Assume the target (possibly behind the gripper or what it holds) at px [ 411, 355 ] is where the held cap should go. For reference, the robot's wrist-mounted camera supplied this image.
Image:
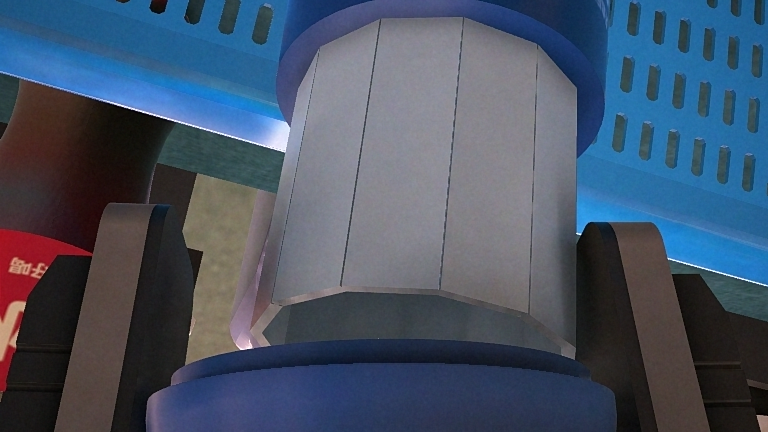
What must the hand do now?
Swing the held cap's back end 7 degrees left and 8 degrees closer to the camera, pivoting on its leading end. Shift the held cap 3.0 mm right and 13.9 mm farther from the camera. Then guide it straight on.
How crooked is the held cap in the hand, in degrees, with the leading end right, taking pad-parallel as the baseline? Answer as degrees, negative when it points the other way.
-1
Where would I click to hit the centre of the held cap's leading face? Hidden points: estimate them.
[381, 385]
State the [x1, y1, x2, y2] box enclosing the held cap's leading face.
[171, 339, 589, 414]
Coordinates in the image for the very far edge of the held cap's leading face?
[377, 414]
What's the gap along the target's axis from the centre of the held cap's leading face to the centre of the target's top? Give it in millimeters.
8.5 mm
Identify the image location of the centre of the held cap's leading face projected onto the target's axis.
[404, 425]
